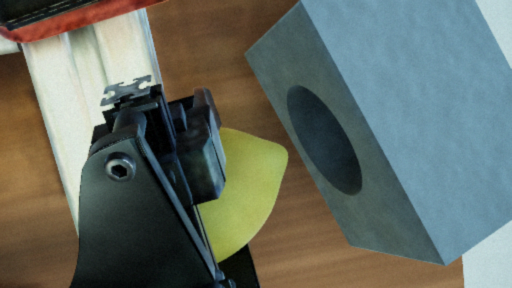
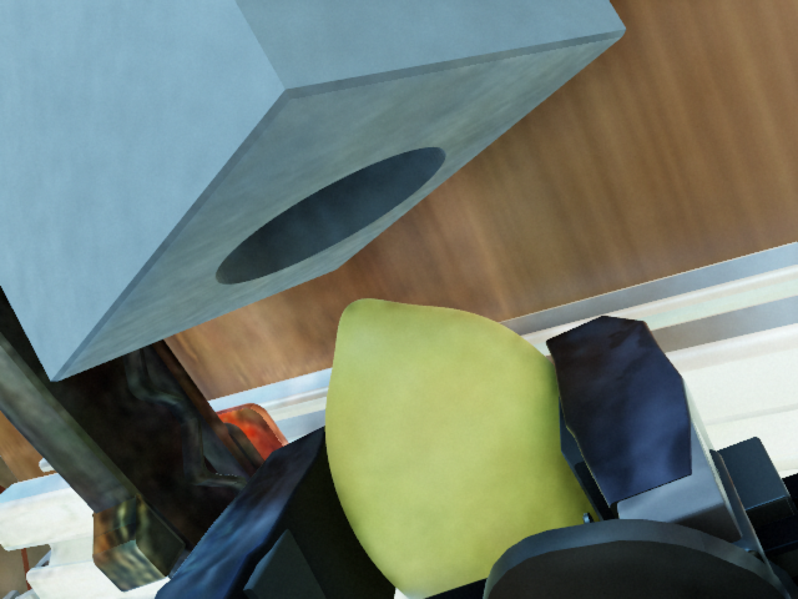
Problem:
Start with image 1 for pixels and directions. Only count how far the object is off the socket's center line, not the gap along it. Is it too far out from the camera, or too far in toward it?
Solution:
Too far in toward the camera, 3 mm.
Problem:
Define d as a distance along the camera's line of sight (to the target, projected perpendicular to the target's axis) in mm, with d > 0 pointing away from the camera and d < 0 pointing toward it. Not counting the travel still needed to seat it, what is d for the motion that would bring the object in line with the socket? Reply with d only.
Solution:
3
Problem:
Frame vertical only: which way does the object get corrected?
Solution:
Toward the bottom
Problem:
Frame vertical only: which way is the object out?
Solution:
Toward the top
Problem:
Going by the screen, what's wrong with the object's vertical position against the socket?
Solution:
It's high
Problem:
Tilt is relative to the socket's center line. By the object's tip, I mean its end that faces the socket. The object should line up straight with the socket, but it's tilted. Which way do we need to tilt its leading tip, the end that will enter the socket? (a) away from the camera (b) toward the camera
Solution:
a
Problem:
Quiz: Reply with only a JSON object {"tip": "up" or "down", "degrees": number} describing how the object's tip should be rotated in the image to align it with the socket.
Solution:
{"tip": "up", "degrees": 4}
